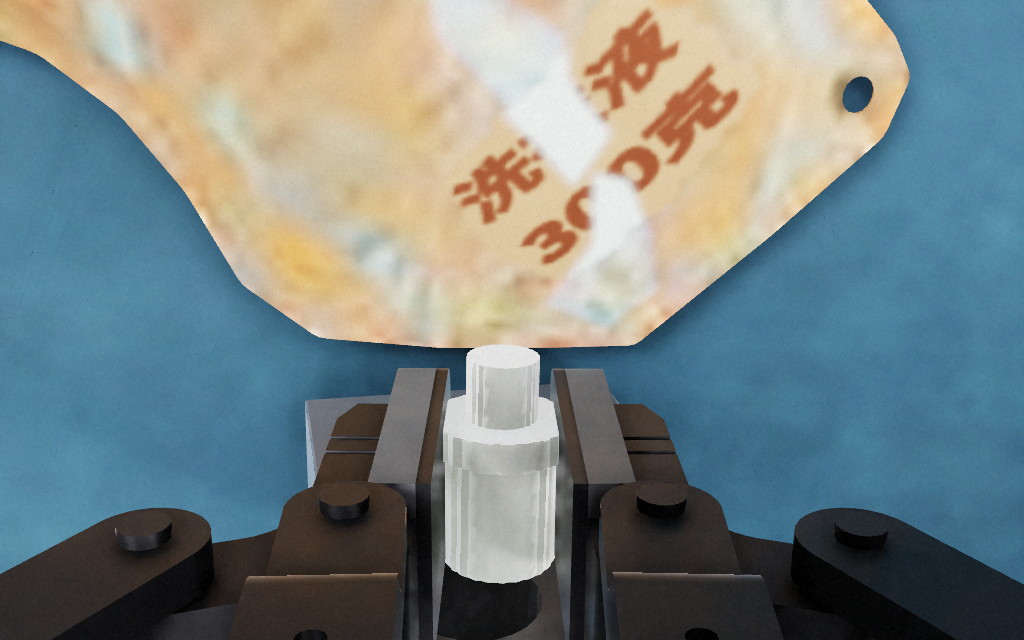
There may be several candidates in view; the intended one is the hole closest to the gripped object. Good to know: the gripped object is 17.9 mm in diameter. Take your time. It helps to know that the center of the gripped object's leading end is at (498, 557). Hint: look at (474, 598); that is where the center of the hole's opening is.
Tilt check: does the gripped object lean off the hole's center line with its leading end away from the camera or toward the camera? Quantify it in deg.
5.1° toward
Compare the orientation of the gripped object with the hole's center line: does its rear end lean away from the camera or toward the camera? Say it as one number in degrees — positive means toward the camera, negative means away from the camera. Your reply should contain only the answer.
-5.1
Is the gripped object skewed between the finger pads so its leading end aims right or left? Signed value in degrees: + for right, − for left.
-1.1
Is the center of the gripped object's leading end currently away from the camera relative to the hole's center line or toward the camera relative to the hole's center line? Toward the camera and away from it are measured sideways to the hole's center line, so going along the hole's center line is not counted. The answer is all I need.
toward
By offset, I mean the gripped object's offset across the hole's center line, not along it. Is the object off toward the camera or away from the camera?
toward the camera
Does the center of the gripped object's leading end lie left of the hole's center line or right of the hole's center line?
right
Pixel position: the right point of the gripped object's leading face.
(554, 558)
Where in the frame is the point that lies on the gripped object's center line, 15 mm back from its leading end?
(500, 452)
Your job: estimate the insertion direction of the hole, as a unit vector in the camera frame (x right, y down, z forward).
[-0.03, 0.92, 0.38]
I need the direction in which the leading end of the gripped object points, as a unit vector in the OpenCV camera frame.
[-0.03, 0.95, 0.30]
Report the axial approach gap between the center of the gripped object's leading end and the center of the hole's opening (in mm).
10
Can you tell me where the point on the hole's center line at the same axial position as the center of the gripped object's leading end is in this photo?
(475, 535)
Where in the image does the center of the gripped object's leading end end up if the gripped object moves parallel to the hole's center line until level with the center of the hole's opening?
(496, 621)
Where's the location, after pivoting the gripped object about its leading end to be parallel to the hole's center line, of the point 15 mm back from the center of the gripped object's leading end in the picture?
(501, 456)
